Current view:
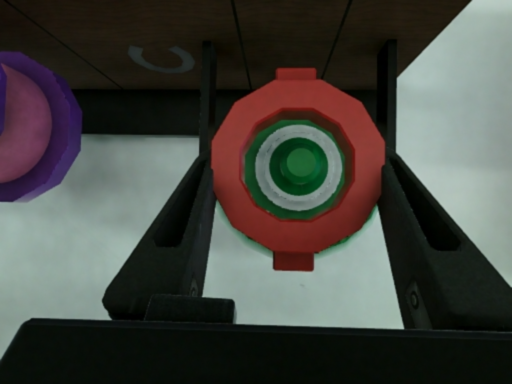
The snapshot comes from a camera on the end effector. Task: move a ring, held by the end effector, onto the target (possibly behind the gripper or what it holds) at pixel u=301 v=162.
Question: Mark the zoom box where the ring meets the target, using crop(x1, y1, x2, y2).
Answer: crop(170, 0, 470, 300)
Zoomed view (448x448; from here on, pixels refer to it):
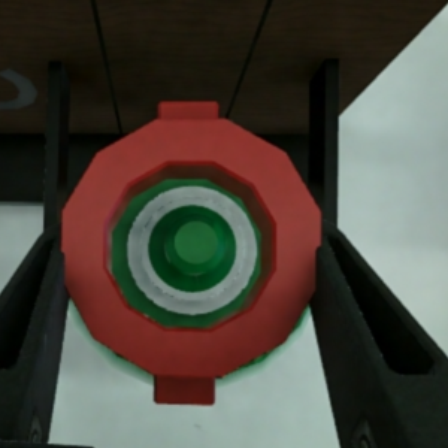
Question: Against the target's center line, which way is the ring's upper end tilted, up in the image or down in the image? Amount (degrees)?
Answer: 0°
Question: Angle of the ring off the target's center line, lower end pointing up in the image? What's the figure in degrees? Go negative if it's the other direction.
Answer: 0
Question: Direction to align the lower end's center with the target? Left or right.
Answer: right
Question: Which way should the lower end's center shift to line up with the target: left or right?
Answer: right
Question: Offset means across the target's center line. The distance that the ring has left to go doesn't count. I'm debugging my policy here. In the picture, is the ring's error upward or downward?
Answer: Downward
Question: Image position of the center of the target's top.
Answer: [196, 242]
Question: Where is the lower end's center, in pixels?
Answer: [185, 252]
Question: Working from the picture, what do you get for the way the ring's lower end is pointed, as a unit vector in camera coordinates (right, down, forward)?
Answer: [0.06, 0.05, 1.00]
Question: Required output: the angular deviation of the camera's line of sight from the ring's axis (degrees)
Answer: 8°
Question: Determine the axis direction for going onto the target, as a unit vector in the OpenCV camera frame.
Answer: [0.06, 0.04, 1.00]
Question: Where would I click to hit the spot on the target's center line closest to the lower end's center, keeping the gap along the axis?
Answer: [204, 228]
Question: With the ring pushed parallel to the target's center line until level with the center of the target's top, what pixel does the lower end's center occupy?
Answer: [180, 261]
